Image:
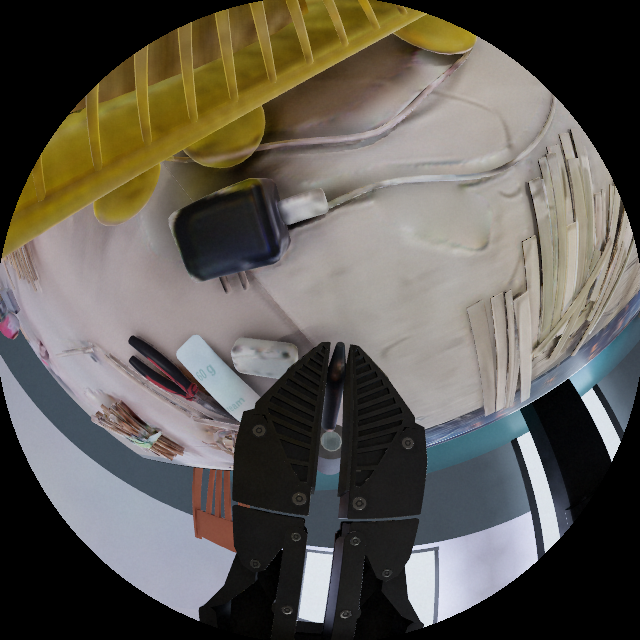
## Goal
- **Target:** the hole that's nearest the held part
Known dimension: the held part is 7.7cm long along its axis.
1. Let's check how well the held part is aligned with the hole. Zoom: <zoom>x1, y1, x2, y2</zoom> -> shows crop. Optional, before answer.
<zoom>280, 370, 380, 470</zoom>
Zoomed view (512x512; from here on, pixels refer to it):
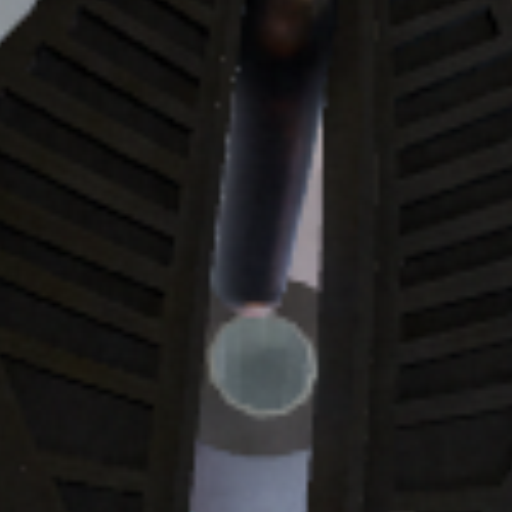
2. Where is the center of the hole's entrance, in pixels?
(262, 363)
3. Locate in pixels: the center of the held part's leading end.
(247, 285)
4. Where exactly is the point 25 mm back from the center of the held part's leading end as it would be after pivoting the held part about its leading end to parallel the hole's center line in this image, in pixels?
(251, 189)
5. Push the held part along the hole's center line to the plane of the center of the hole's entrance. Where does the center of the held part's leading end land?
(244, 350)
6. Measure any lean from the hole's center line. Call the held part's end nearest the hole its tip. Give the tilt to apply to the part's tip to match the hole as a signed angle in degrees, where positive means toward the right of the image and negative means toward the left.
+3°
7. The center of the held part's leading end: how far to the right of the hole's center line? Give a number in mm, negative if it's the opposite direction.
-3
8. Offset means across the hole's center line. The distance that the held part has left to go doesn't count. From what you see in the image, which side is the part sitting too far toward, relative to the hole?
The left
